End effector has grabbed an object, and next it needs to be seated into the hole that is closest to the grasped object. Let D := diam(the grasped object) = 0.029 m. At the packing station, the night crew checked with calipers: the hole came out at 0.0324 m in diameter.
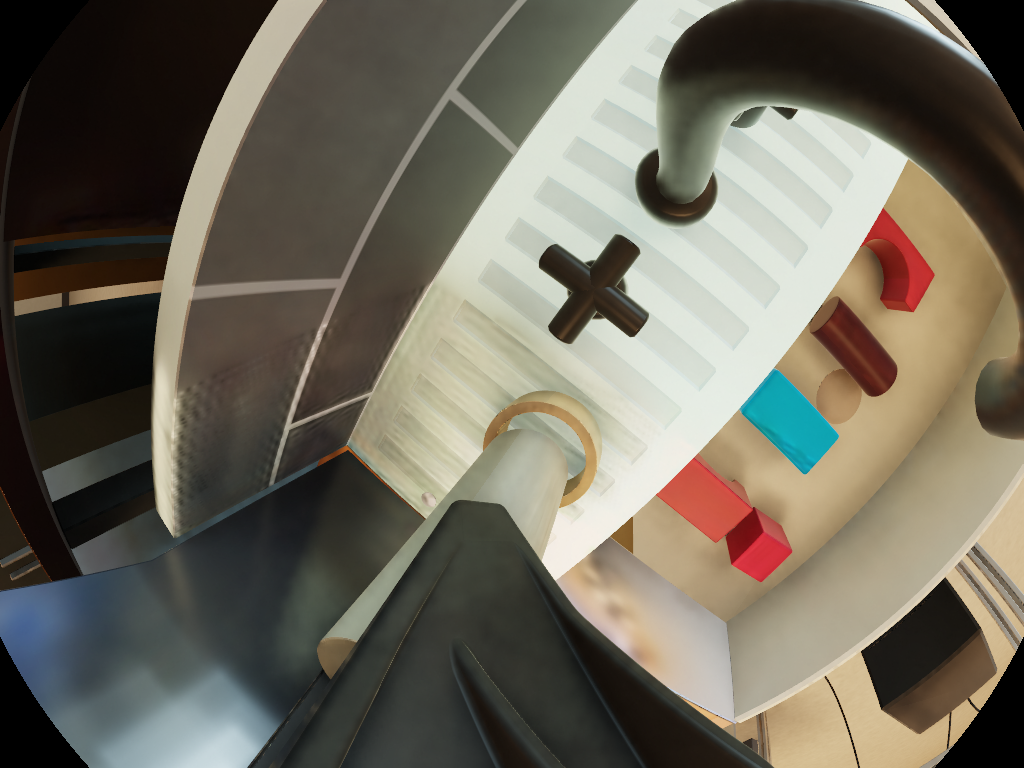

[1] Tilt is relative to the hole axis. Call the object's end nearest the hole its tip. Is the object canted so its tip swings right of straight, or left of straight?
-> Left
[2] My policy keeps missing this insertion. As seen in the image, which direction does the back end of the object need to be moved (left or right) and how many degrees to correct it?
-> Left, 3.8 degrees
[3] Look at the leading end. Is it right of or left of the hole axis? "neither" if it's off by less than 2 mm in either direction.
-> Left
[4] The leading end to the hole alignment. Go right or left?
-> Right
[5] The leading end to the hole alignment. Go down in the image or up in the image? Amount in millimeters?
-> Up, 2.5 mm
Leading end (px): (525, 468)
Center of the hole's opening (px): (537, 458)
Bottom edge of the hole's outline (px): (536, 500)
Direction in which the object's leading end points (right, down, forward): [0.26, -0.24, 0.93]
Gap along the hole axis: 4.0 mm
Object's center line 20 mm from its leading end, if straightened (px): (504, 497)
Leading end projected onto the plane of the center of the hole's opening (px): (528, 464)
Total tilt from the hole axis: 3.9°
